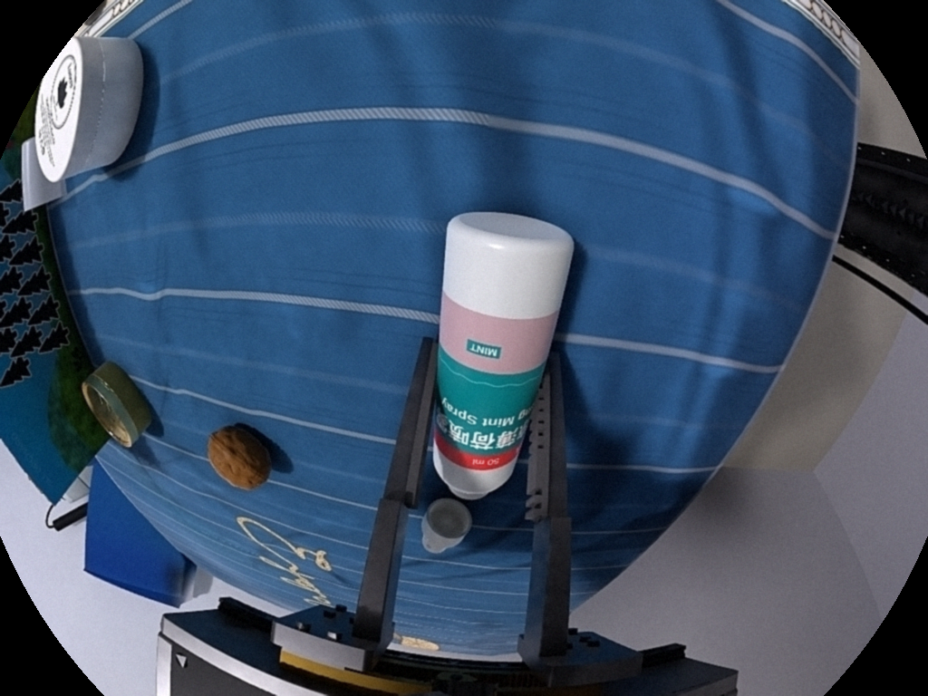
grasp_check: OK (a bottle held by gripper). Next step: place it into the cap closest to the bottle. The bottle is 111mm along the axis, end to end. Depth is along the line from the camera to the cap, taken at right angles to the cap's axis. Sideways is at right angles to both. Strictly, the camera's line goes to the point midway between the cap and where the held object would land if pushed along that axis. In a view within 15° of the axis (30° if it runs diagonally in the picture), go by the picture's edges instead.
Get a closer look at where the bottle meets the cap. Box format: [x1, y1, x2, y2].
[350, 300, 630, 580]
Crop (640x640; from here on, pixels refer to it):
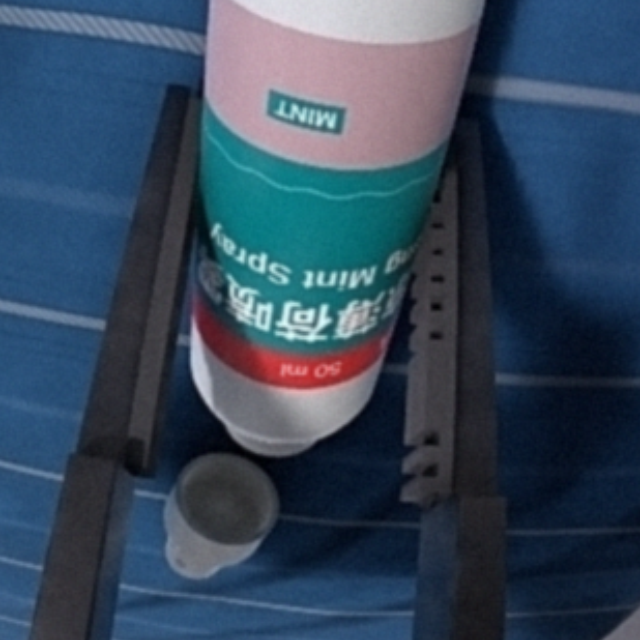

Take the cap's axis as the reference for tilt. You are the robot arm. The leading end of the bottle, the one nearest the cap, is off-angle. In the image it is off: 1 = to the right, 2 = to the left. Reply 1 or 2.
1

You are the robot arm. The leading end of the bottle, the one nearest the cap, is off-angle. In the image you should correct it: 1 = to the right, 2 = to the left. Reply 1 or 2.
2

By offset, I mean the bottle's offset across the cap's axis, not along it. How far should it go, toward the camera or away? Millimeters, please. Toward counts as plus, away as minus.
+1.5 mm

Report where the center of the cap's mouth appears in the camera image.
[227, 498]

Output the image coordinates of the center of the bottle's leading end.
[274, 412]

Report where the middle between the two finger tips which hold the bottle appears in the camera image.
[320, 129]

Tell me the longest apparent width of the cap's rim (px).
95

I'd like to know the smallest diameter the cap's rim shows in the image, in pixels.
78

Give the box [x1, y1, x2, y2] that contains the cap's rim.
[180, 457, 273, 540]

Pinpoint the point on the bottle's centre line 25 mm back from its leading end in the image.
[289, 333]

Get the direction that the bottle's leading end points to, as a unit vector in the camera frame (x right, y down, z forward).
[-0.09, 0.83, 0.55]

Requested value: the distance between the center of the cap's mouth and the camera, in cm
18.7 cm

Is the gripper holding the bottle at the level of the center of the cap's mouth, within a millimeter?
no

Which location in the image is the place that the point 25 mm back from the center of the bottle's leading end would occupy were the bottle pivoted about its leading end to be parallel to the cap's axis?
[317, 336]

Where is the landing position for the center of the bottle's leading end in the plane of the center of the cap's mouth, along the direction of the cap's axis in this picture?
[228, 492]
